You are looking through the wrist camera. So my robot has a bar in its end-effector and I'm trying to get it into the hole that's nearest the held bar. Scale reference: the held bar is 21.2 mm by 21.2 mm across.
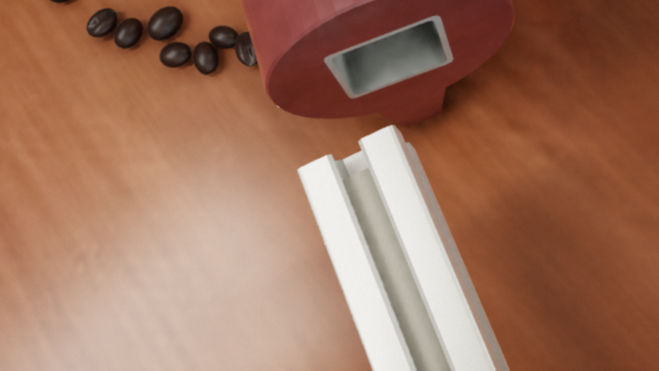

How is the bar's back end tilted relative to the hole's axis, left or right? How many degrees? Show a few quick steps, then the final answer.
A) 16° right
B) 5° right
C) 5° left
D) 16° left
Leading end at (358, 159)
30 mm back along its center line: (413, 296)
If it were straight, that would be at (402, 300)
The difference has a component of 12.2 px right
At about 5.18 px/mm, that's 12.2 / 5.18 = 2.4 mm
Its back end leans asin(2.4 / 30) = 5° that way, so its leading end points left
So: B
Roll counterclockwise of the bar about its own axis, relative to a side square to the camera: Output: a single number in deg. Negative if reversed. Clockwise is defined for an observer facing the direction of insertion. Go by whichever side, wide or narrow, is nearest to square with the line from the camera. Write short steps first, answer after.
Across its leading end, its midline runs from (312, 181) to (405, 137)
Square to the camera, that would run from (310, 179) to (406, 140)
So it's rolled about 9° counterclockwise
So: 9
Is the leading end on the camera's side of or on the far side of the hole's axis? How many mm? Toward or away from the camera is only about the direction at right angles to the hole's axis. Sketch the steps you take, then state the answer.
Leading end at (358, 159), hole at (391, 59)
Gap along the axis ≈ 20.7 mm
Pushed straight in, it lands at (331, 71)
Its miss has a component of 8.1 px towards the camera
Scale that way ≈ 1.99 px/mm
Offset = 8.1 / 1.99 = 4.1 mm
So: 4.1 mm to the camera's side
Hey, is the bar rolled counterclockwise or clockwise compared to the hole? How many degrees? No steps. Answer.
3° counterclockwise
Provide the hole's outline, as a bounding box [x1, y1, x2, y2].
[330, 19, 447, 95]
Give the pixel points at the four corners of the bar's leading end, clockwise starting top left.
(295, 170), (393, 123), (416, 150), (328, 191)
